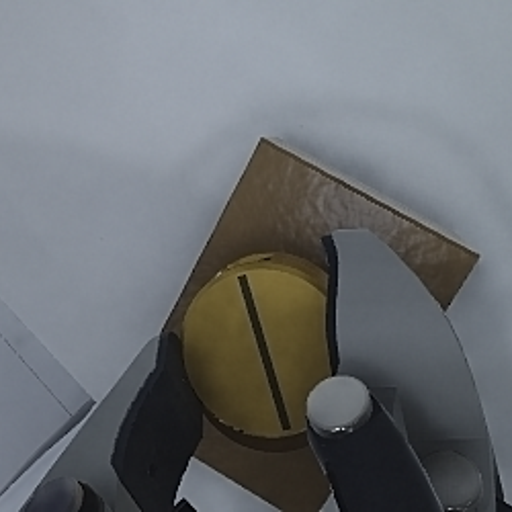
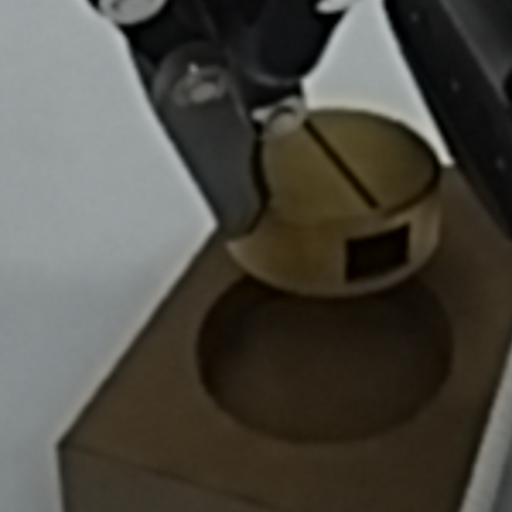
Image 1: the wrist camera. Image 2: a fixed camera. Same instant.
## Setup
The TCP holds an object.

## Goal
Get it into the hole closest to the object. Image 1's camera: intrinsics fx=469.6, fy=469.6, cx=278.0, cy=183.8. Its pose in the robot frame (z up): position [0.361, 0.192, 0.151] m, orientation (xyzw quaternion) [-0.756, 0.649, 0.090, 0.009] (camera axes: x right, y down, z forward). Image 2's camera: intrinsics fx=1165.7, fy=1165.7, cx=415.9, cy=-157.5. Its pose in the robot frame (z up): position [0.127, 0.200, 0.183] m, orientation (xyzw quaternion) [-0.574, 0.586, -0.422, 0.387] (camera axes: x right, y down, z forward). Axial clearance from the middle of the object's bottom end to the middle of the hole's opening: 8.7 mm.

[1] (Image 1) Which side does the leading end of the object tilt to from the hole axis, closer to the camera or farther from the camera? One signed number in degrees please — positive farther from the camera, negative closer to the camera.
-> 4.0

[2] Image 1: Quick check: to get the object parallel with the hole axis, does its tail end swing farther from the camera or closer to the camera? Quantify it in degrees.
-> 4.0° farther

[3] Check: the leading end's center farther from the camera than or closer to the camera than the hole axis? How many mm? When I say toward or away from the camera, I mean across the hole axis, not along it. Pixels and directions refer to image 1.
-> 17.7 mm closer
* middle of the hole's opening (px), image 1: (267, 375)
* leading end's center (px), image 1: (273, 328)
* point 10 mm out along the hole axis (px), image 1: (261, 394)
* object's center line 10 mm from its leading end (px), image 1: (268, 342)
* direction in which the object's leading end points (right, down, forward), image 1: [0.12, -0.04, 0.99]
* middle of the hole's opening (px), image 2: (326, 338)
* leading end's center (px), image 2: (332, 231)
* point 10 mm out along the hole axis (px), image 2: (326, 293)
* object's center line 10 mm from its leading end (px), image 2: (333, 185)
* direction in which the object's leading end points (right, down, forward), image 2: [-0.04, 0.96, 0.28]
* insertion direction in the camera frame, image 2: [-0.03, 0.94, 0.35]
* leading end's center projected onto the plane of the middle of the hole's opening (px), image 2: (332, 268)
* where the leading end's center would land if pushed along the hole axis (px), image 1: (278, 315)

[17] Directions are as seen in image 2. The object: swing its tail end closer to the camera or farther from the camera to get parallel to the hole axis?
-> closer

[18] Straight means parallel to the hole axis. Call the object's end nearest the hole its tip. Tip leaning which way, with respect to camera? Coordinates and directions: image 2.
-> Toward the camera.
